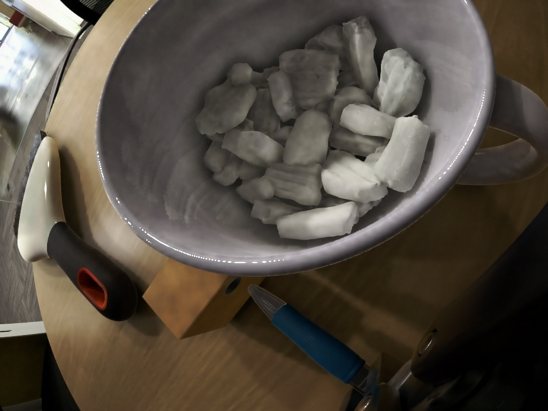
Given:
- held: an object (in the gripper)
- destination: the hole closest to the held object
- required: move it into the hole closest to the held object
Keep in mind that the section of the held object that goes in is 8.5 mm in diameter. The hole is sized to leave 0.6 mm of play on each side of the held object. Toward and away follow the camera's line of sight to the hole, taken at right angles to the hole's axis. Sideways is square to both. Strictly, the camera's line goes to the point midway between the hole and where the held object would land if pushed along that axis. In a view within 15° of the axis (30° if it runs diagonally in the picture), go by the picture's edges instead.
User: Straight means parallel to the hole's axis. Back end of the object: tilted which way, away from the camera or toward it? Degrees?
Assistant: Toward the camera, 13°
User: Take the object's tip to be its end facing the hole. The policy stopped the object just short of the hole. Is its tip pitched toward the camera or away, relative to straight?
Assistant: Its tip is pitched away from the camera.
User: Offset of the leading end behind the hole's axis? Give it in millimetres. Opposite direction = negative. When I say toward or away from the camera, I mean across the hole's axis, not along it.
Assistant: +2
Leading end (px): (250, 287)
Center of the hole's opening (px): (233, 285)
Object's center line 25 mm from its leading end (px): (295, 326)
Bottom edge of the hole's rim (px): (225, 294)
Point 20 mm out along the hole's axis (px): (270, 317)
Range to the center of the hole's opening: 11.3 cm
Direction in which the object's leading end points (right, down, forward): [-0.70, -0.45, 0.55]
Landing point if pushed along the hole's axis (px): (241, 278)
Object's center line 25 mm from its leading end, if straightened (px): (298, 326)
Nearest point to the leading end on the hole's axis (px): (242, 294)
